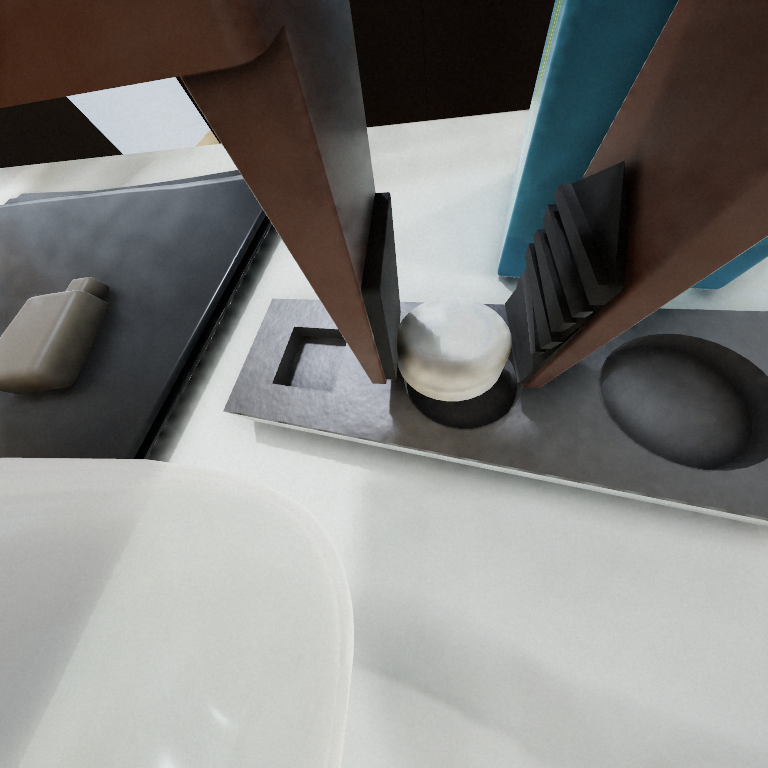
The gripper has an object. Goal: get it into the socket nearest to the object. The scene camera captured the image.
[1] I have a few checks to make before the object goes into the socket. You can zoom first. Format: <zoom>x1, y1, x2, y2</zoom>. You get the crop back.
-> <zoom>380, 250, 620, 490</zoom>
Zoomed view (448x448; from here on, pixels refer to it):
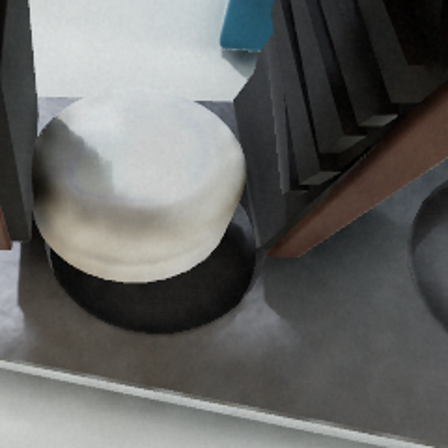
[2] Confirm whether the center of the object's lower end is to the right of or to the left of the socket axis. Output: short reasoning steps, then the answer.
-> Bottom at (126, 203), socket at (150, 227)
Gap along the axis ≈ 3.9 mm
Pushed straight in, it lands at (126, 213)
Its miss has a component of 25.3 px to the left
Scale that way ≈ 5.92 px/mm
Offset = 25.3 / 5.92 = 4.3 mm
Answer: left
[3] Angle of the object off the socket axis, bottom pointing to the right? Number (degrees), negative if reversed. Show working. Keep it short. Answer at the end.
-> Bottom at (126, 203)
10 mm back along its center line: (133, 160)
If it were straight, that would be at (127, 172)
The difference has a component of 5.0 px to the right
At about 6.86 px/mm, that's 5.0 / 6.86 = 0.7 mm
Its back end leans asin(0.7 / 10) = 4° that way, so its bottom points to the left
Answer: -4
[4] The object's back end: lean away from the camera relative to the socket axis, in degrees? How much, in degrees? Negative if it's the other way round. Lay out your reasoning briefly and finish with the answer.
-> Bottom at (126, 203)
10 mm back along its center line: (133, 160)
If it were straight, that would be at (127, 172)
The difference has a component of 13.3 px further from the camera
At about 5.8 px/mm, that's 13.3 / 5.8 = 2.3 mm
Its back end leans asin(2.3 / 10) = 13° that way, so its bottom points nearer to the camera
Answer: 13
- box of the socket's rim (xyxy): [44, 137, 268, 333]
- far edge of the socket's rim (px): (157, 137)
